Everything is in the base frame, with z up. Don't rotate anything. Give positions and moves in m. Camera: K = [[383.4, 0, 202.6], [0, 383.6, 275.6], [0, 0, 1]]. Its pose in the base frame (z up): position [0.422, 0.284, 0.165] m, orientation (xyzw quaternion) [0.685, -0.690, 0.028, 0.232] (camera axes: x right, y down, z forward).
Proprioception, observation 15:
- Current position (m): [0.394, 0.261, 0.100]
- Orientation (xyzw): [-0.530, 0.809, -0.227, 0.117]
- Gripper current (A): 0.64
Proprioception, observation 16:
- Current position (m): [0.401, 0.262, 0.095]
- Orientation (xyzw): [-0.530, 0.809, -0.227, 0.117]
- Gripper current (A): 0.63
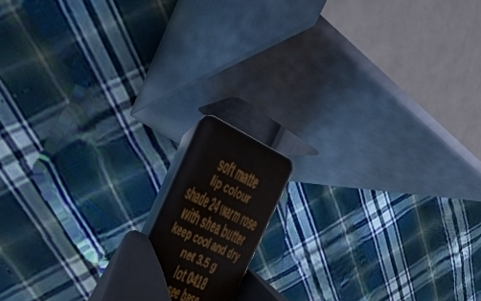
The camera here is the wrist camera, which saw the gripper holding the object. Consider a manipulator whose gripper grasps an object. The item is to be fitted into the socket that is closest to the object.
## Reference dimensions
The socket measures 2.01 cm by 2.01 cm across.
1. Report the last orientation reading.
[-0.530, 0.809, -0.227, 0.117]

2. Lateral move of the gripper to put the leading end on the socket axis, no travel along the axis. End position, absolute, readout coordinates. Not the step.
[0.400, 0.260, 0.095]

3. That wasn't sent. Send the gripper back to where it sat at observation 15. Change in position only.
[-0.007, -0.001, 0.005]
